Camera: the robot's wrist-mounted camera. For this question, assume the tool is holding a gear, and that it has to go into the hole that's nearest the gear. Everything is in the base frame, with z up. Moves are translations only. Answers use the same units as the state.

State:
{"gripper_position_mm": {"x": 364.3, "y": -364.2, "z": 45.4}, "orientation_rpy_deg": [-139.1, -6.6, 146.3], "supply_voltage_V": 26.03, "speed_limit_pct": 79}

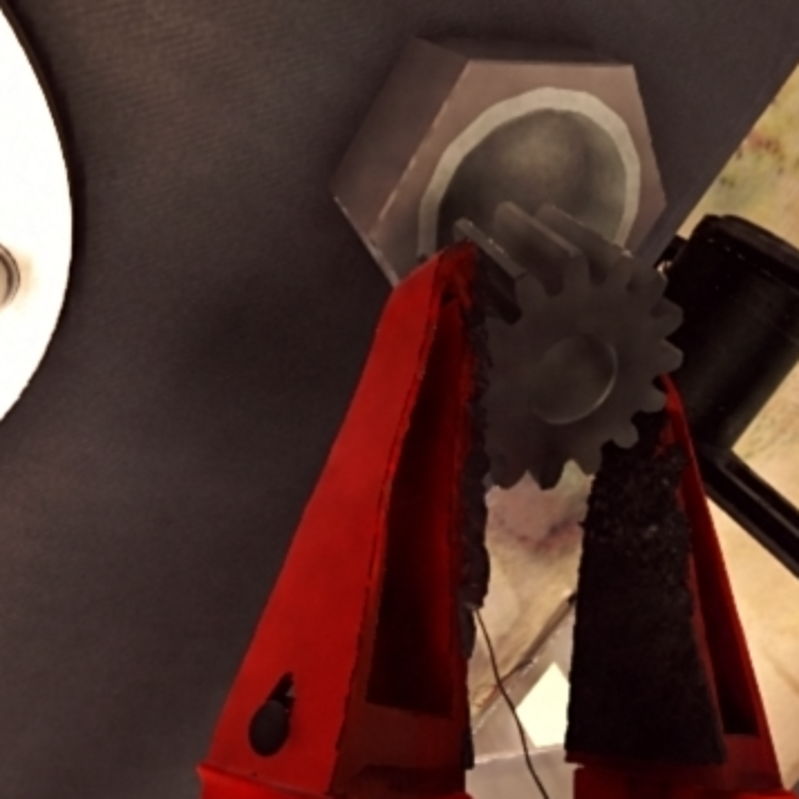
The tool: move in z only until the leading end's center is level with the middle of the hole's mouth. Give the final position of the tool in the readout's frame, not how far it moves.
{"x": 364.3, "y": -364.2, "z": 35.5}
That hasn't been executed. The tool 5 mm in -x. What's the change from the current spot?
{"x": -5.0, "y": 0.0, "z": 0.0}
